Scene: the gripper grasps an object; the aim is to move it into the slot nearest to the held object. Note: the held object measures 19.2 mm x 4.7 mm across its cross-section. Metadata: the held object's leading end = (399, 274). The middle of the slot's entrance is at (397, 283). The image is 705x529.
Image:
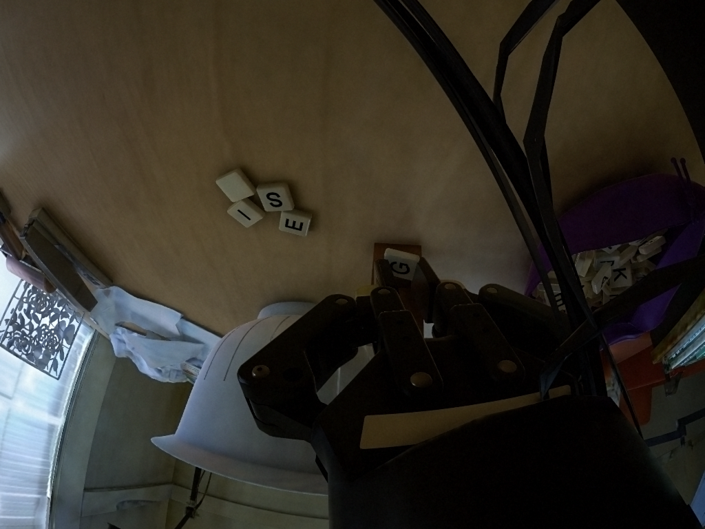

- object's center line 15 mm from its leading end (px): (401, 259)
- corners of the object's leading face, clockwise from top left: (385, 267), (416, 275), (414, 282), (382, 274)
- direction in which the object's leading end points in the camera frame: [0.05, 0.61, 0.79]
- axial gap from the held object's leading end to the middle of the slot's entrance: 9.3 mm
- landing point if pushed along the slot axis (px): (398, 283)

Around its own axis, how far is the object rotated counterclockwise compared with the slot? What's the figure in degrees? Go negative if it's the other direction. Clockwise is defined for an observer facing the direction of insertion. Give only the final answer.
-13.7

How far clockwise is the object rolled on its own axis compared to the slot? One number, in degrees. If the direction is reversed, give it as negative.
13.7

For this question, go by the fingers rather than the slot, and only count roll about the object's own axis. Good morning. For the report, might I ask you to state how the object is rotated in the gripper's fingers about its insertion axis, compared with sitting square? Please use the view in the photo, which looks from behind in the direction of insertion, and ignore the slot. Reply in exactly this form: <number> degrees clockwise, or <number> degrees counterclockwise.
23.0 degrees clockwise

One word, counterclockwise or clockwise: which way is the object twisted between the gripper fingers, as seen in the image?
clockwise

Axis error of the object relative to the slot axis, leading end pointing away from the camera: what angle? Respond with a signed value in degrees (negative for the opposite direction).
-0.7

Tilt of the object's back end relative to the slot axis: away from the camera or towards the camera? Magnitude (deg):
away, 0.7°
